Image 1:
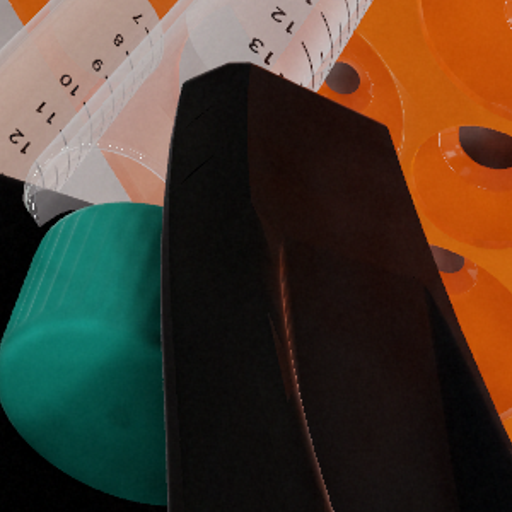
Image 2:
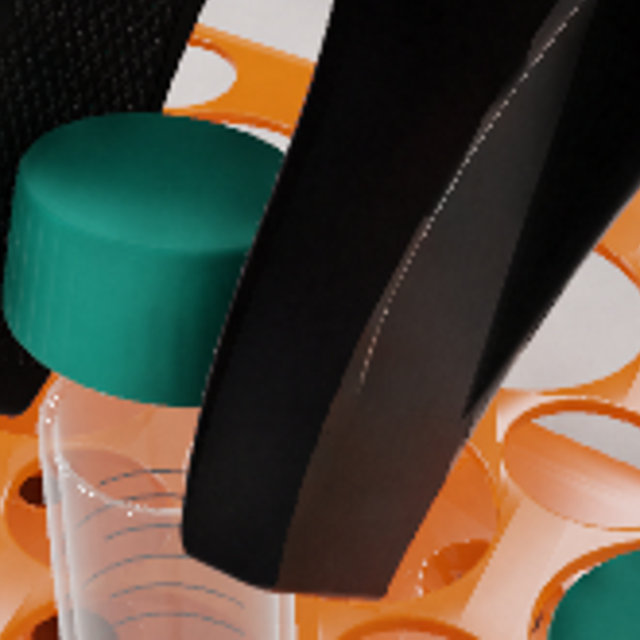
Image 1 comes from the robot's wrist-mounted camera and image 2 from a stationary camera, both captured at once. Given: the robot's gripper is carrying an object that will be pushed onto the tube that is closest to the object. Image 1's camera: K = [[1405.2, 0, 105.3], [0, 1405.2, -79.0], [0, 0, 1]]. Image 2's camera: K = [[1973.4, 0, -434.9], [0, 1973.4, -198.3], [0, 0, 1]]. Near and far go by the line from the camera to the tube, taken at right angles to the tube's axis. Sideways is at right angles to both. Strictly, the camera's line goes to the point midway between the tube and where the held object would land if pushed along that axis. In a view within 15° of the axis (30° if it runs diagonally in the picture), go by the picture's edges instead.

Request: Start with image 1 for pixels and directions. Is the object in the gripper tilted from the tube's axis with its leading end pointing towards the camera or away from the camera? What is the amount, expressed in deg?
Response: 5° towards

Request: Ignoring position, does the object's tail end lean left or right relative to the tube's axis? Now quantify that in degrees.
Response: 9° right

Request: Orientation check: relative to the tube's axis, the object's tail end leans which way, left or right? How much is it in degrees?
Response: 9° right
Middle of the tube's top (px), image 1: [112, 226]
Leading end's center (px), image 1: [164, 302]
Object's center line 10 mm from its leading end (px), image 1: [124, 405]
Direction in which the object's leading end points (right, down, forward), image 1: [0.32, -0.53, 0.78]
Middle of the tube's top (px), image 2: [161, 428]
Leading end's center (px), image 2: [157, 317]
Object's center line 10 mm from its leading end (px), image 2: [164, 192]
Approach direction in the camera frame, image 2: [0.18, 0.89, 0.43]
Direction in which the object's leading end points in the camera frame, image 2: [0.05, 0.95, 0.32]
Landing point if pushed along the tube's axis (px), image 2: [160, 359]
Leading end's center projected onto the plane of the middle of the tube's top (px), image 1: [182, 272]
